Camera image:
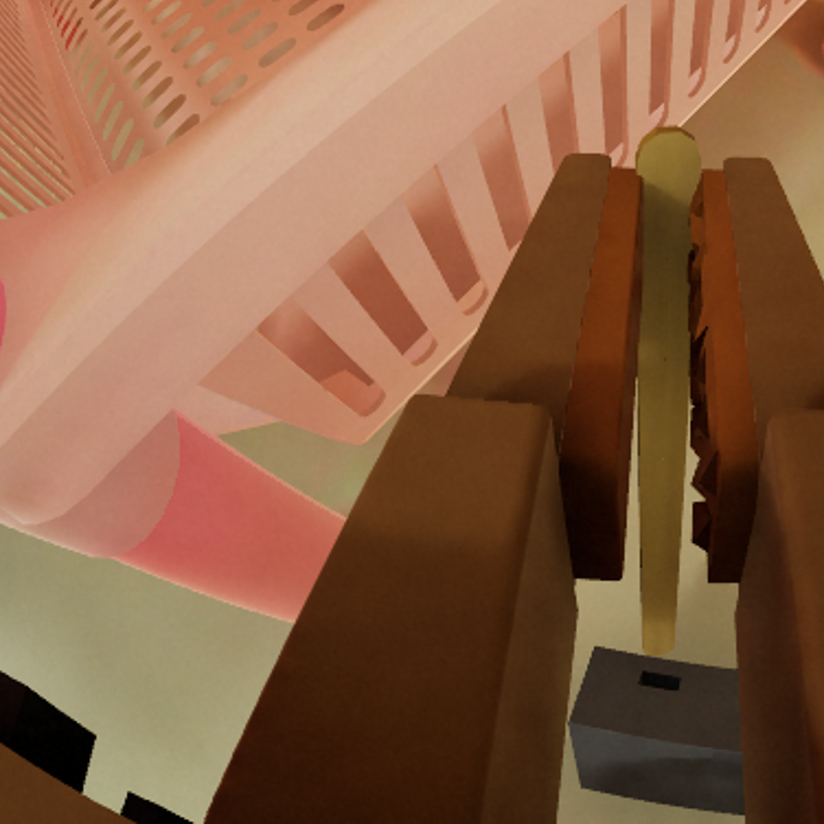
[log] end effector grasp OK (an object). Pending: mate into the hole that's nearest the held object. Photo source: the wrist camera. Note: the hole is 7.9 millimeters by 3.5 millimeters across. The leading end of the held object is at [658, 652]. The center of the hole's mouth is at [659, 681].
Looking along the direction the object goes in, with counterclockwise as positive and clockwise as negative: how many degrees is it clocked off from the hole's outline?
21°

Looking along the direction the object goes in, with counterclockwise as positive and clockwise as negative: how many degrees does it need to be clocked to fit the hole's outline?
-21°

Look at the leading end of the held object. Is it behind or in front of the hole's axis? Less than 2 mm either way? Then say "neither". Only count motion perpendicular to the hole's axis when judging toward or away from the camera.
neither

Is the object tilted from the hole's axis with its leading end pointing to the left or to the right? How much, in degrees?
0°

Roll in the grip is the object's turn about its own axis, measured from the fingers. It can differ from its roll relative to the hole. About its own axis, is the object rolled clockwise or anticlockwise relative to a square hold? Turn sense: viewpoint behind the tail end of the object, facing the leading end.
anticlockwise

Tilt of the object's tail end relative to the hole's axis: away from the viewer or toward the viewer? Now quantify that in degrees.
8° toward

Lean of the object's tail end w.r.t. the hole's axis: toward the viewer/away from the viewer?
toward
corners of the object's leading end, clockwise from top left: [644, 650], [670, 647], [671, 653], [645, 656]
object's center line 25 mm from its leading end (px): [659, 595]
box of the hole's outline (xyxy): [638, 670, 681, 691]
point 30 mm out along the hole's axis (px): [663, 603]
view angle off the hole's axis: 28°
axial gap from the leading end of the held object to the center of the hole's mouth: 12.2 mm
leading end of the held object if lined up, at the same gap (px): [661, 652]
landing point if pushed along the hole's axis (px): [657, 680]
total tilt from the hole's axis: 8°
